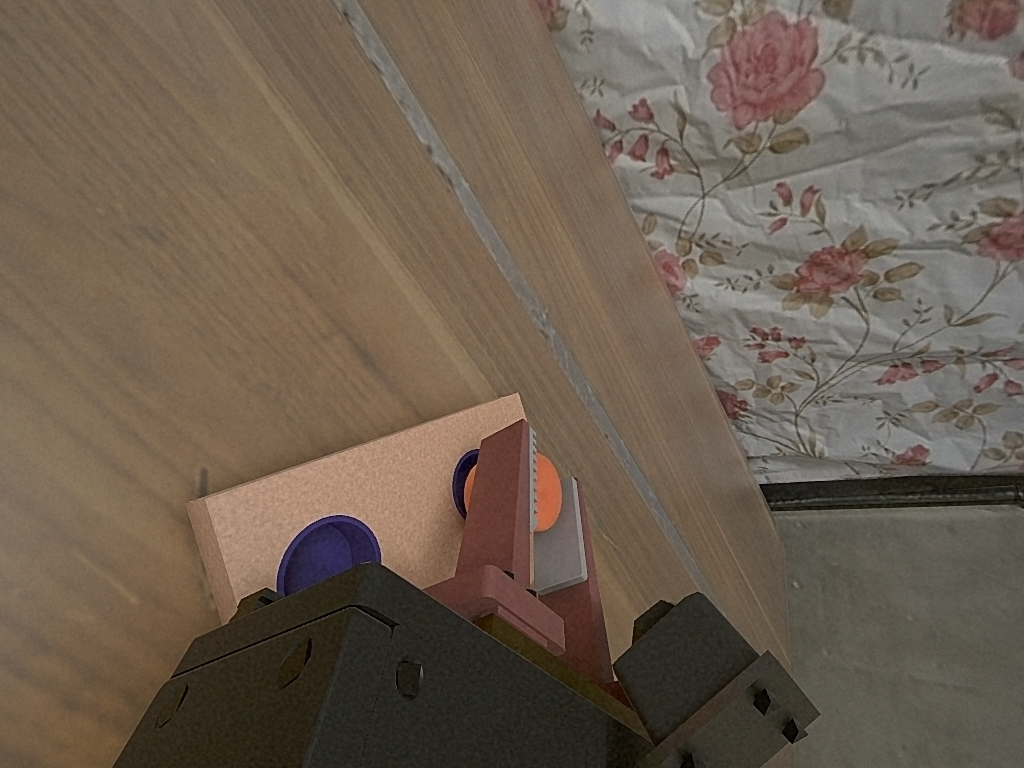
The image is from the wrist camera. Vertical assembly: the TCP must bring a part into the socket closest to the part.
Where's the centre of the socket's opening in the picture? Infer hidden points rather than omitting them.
(481, 487)

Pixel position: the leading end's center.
(489, 496)

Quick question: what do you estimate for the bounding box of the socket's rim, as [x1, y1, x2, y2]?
[455, 453, 503, 522]

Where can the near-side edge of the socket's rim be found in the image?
(455, 489)

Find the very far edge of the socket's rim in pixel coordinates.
(503, 485)

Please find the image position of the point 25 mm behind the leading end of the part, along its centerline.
(542, 490)

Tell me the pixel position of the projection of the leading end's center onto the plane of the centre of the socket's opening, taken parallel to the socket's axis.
(470, 498)

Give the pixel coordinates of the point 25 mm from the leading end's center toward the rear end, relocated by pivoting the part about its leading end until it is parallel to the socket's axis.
(541, 492)

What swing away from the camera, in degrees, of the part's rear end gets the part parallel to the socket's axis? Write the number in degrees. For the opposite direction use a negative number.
-1

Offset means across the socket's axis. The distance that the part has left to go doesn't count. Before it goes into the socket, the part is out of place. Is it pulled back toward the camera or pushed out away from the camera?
Pulled back

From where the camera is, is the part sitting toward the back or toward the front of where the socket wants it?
front

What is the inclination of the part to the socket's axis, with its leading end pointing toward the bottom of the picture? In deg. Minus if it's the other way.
1

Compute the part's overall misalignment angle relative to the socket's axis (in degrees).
1 deg
